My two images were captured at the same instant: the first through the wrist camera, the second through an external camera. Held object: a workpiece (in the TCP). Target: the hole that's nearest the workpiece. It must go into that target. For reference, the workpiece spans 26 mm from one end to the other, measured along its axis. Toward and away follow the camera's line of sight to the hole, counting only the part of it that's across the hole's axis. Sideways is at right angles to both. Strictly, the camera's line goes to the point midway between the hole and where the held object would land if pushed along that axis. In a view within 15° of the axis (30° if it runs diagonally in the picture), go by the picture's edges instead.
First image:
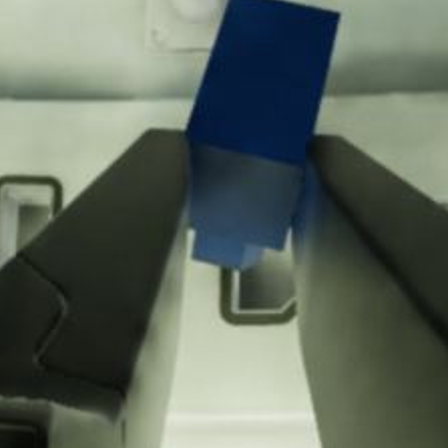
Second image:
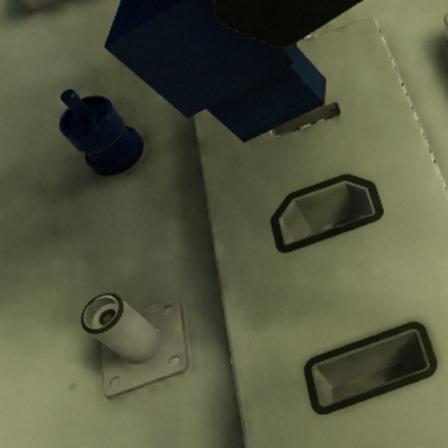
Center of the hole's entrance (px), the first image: (270, 248)
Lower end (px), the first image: (241, 210)
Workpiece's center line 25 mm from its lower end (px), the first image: (265, 80)
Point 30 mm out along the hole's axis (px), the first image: (268, 197)
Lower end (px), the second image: (285, 107)
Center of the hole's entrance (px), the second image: (324, 209)
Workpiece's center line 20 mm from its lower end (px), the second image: (198, 20)
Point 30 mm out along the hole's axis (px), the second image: (274, 110)
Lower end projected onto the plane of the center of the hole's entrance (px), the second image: (338, 217)
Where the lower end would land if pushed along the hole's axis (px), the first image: (248, 263)
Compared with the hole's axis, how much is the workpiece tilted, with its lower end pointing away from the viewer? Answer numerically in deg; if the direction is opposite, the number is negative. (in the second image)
-11
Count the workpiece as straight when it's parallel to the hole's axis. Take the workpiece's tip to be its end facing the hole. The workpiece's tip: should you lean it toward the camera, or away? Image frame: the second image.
away
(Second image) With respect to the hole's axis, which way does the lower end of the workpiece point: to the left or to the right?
Right
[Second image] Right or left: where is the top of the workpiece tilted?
left
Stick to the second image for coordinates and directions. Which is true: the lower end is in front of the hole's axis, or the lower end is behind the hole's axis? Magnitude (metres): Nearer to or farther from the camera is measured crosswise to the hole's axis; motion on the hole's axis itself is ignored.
In front, 0.004 m
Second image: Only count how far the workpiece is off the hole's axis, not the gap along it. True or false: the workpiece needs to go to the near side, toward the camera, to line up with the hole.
False
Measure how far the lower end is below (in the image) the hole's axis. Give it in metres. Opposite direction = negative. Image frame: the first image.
0.002
